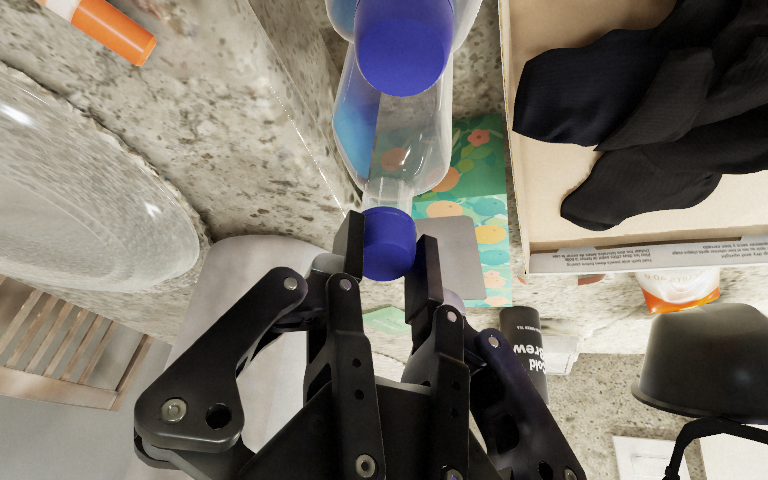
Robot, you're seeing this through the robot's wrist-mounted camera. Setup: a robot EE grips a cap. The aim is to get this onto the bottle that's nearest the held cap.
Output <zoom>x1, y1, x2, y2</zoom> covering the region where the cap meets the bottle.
<zoom>320, 180, 440, 300</zoom>
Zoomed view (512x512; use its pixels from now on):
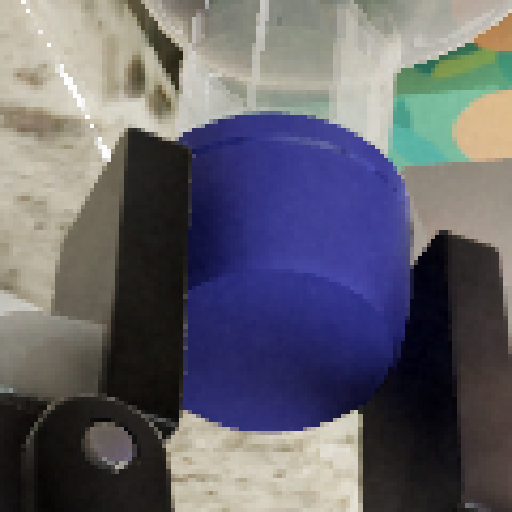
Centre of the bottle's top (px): (275, 172)
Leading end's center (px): (269, 215)
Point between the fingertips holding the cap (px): (278, 246)
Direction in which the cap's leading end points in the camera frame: [-0.01, -0.69, 0.72]
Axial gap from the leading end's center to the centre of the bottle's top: 7.4 mm
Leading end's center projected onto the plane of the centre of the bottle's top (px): (276, 161)
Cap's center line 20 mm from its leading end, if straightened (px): (251, 373)
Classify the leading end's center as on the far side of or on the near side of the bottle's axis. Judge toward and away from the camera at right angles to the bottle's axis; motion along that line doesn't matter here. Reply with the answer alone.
Near side
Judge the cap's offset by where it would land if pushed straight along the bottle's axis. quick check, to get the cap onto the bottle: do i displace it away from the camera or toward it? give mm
away from the camera, 2.2 mm
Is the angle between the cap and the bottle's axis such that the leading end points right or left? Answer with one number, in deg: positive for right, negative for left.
-5
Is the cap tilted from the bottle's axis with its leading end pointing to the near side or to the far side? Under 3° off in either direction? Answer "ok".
Far side
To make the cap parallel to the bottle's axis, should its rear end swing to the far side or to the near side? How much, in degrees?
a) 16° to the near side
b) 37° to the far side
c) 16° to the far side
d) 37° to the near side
c
